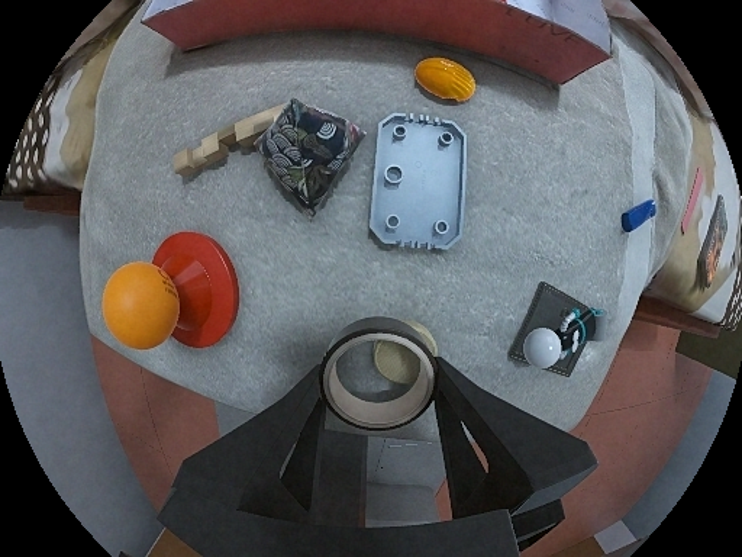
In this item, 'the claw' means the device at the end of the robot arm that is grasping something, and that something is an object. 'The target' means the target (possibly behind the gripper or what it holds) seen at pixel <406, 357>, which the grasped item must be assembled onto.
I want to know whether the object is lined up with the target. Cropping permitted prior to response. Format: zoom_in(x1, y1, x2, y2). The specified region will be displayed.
zoom_in(270, 270, 470, 470)
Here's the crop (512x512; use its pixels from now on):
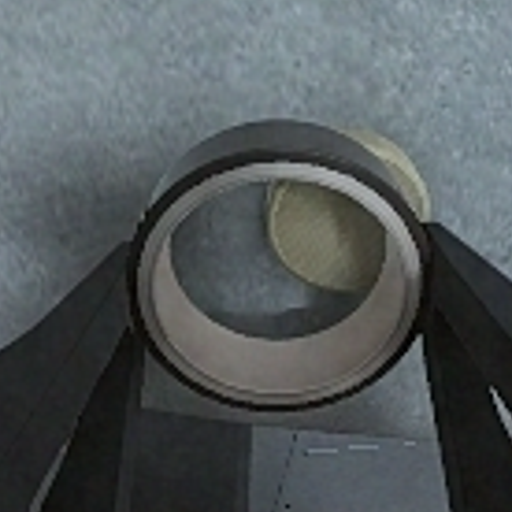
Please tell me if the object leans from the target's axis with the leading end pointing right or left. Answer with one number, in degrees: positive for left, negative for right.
0.0
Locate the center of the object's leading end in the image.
[278, 249]
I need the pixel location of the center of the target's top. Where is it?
[350, 223]
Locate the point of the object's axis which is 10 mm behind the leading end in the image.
[279, 275]
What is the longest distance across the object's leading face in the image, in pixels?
270
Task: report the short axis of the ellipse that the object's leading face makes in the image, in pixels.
239
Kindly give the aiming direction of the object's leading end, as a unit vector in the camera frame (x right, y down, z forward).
[0.01, -0.11, 0.99]
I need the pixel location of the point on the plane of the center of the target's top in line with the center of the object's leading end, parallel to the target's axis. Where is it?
[277, 226]
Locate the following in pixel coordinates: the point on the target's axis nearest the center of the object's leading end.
[356, 245]
